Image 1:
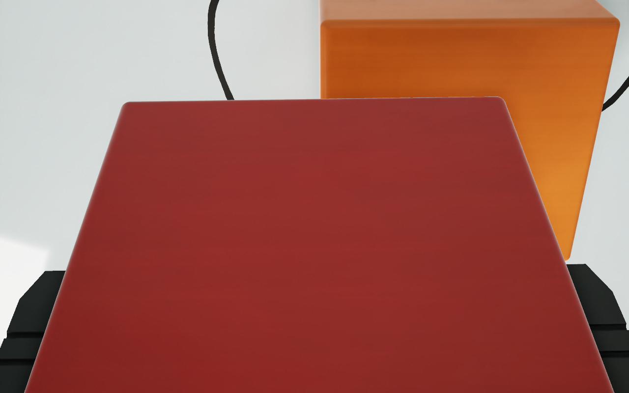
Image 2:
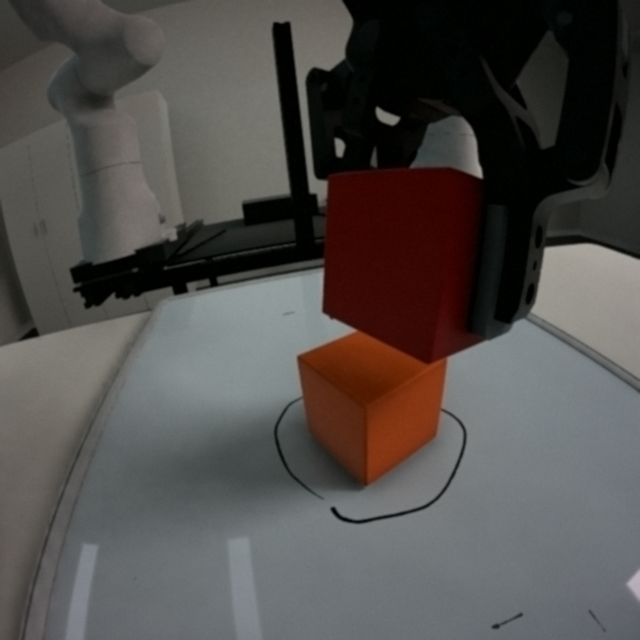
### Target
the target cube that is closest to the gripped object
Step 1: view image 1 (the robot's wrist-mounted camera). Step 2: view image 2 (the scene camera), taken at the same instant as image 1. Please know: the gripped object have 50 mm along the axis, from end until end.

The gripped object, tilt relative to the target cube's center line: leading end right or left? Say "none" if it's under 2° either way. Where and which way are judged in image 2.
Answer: left
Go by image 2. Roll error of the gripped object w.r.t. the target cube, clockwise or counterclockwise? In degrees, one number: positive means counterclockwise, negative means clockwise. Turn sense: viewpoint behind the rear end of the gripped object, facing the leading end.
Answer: 0.1
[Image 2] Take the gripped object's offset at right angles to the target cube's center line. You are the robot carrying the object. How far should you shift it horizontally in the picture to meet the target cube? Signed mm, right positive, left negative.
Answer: -18.4 mm
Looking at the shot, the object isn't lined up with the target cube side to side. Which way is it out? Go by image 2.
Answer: Right
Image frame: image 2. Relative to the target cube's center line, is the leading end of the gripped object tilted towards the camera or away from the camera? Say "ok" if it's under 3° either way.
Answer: towards
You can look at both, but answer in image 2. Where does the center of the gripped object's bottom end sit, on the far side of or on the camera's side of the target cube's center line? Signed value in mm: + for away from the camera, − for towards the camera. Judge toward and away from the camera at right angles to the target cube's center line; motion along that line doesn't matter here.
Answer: -18.3
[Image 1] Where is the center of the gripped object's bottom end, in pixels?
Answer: (314, 233)
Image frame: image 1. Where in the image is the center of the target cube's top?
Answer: (457, 155)
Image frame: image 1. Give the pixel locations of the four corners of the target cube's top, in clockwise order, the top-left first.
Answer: (319, 23), (624, 20), (571, 265), (321, 266)
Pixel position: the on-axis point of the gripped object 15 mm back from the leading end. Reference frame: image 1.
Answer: (316, 309)
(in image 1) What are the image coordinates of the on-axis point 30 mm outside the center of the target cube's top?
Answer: (492, 250)
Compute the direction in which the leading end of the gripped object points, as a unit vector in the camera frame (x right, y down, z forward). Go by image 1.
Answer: [-0.01, -0.65, 0.76]
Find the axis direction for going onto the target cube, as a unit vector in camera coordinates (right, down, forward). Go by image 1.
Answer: [0.00, -0.51, 0.86]
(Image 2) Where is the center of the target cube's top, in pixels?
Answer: (371, 355)
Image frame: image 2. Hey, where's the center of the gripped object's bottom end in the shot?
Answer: (416, 323)
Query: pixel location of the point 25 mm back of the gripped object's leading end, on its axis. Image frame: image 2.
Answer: (425, 254)
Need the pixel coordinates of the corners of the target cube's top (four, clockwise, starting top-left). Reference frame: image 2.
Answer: (295, 354), (374, 321), (449, 355), (365, 407)
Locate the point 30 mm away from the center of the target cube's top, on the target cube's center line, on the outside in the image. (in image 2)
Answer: (368, 293)
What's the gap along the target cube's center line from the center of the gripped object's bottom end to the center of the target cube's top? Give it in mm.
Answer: 25.1 mm
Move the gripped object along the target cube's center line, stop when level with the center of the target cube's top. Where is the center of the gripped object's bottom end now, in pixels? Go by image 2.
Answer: (414, 380)
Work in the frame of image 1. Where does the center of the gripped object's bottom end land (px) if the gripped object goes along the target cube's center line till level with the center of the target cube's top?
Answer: (315, 156)
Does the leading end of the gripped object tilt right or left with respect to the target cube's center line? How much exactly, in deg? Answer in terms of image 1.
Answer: 1.4° right
